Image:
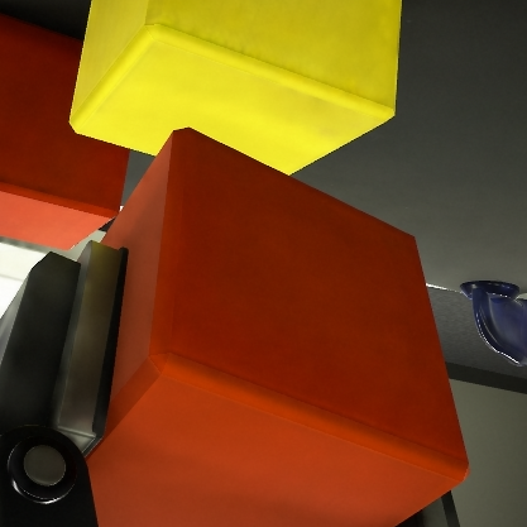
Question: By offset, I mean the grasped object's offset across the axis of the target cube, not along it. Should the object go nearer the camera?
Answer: Yes
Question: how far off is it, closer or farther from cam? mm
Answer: farther, 2.0 mm
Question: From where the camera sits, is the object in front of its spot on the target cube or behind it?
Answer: behind
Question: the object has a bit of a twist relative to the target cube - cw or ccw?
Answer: cw
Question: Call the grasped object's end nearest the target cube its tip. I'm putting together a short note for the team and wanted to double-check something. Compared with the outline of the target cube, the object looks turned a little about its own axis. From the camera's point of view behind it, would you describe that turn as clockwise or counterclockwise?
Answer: Clockwise
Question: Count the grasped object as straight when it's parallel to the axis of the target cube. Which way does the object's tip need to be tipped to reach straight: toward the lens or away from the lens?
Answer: Toward the lens, by 30.9°.
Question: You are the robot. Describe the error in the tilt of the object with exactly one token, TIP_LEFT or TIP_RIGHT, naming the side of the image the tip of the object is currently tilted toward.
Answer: TIP_LEFT
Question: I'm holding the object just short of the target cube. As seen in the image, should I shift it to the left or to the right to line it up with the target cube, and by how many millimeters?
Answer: To the left, 5.8 mm
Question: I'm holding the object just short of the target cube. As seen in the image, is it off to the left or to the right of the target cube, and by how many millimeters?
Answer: To the right, 5.8 mm
